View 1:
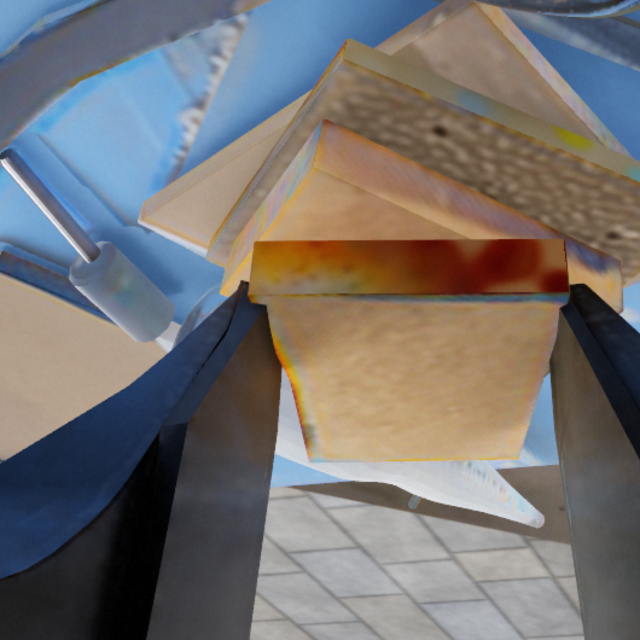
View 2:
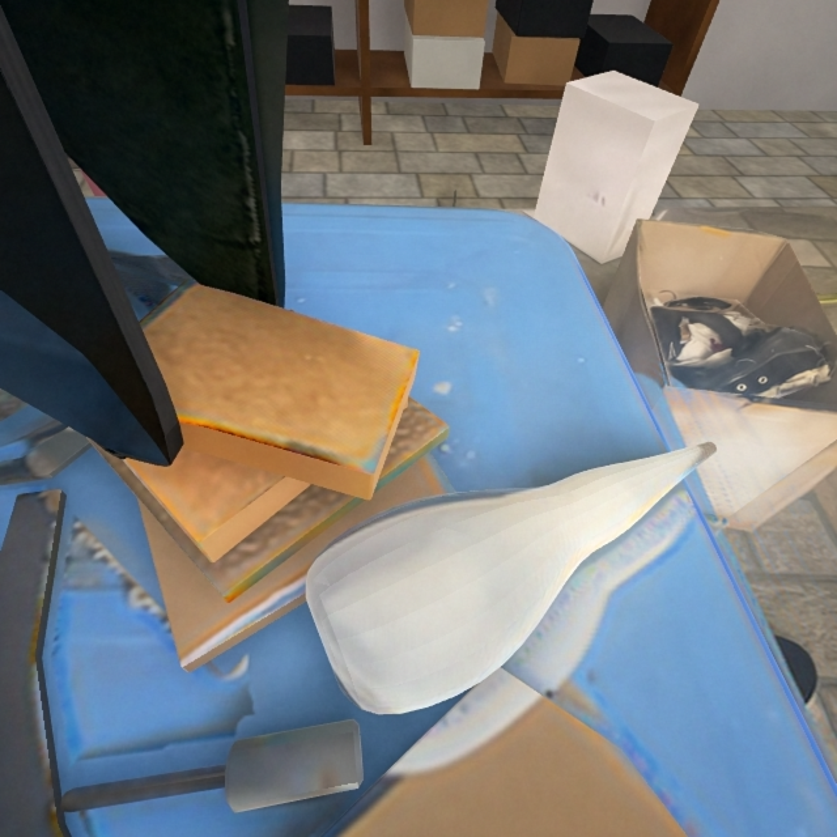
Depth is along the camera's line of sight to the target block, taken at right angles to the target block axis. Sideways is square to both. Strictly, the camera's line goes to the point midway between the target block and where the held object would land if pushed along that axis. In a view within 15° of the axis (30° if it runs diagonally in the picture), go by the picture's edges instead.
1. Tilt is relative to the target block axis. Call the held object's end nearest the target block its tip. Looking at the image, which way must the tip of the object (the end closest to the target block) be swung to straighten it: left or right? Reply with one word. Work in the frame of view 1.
right
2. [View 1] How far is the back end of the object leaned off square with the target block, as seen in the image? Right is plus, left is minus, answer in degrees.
5°
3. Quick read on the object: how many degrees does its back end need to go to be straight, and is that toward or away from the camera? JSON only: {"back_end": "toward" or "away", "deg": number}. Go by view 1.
{"back_end": "toward", "deg": 4}
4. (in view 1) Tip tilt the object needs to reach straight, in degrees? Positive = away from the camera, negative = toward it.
+4°
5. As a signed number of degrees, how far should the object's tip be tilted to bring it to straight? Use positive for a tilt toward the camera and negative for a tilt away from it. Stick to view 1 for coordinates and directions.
-4°
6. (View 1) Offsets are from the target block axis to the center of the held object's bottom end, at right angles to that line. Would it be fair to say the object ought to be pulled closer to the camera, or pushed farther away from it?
pulled
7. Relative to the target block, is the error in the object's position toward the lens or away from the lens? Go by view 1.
Away from the lens
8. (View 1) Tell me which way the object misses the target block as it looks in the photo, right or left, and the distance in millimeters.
Left, 2 millimeters
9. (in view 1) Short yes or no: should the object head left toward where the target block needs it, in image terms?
No
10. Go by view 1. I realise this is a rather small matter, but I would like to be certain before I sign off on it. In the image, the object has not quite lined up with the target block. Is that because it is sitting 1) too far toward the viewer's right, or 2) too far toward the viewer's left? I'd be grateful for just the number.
2
